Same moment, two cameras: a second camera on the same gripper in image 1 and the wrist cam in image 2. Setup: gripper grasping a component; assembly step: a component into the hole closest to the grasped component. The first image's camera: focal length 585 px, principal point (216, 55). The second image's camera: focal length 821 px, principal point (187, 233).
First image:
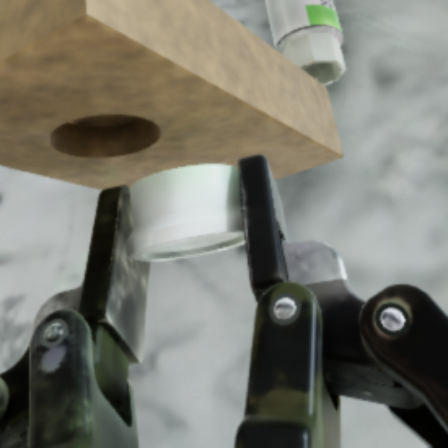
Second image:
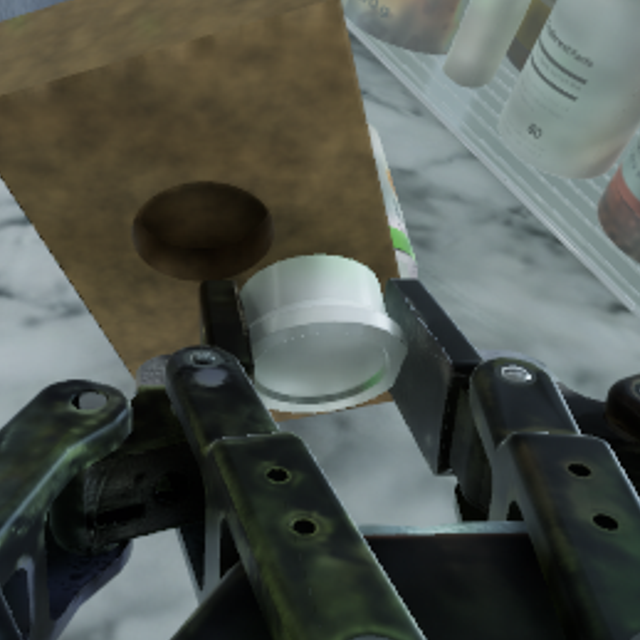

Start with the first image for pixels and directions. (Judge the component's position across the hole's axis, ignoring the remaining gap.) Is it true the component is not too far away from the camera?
Yes
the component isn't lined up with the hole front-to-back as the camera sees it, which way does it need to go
back, away from the camera
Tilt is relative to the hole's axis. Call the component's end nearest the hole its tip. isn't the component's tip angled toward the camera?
yes
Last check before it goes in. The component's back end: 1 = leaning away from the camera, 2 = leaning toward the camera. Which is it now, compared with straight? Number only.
1
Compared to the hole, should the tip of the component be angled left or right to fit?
Right.
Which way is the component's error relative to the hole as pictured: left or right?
Right
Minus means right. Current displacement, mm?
-20.2 mm
